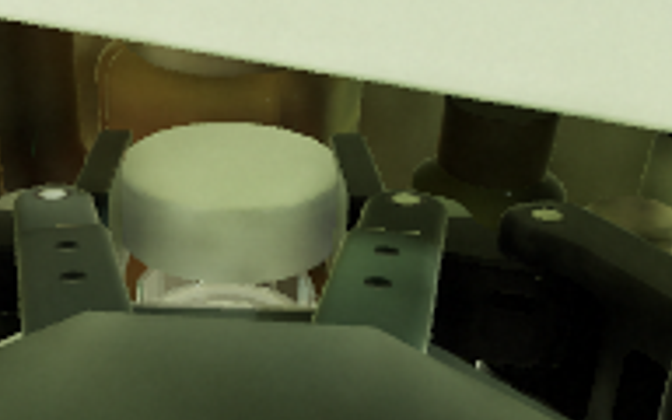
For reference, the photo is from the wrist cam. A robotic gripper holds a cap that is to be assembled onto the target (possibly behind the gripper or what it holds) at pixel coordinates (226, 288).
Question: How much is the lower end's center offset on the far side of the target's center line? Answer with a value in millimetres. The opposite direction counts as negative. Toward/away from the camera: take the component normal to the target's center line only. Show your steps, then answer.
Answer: Lower end at (228, 230), target at (226, 288)
Gap along the axis ≈ 13.4 mm
Pushed straight on, it lands at (227, 289)
Its miss has a component of 0.7 px to the near side
Scale that way ≈ 2.98 px/mm
Offset = 0.7 / 2.98 = 0.2 mm
Answer: -0.2

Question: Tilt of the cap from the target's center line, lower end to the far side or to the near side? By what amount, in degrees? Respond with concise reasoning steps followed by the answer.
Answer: Lower end at (228, 230)
10 mm back along its center line: (229, 180)
If it were straight, that would be at (229, 182)
The difference has a component of 2.1 px to the far side
At about 2.69 px/mm, that's 2.1 / 2.69 = 0.8 mm
Its tail end leans asin(0.8 / 10) = 5° that way, so its lower end points to the near side
Answer: Near side, 5°

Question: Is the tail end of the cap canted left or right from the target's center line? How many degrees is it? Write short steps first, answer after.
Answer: Lower end at (228, 230)
10 mm back along its center line: (229, 180)
If it were straight, that would be at (229, 182)
The difference has a component of 0.2 px right
At about 5.57 px/mm, that's 0.2 / 5.57 = 0.0 mm
Its tail end leans asin(0.0 / 10) = 0° that way
Answer: 0°
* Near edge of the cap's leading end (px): (227, 285)
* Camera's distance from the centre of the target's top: 18.7 cm
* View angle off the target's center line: 55°
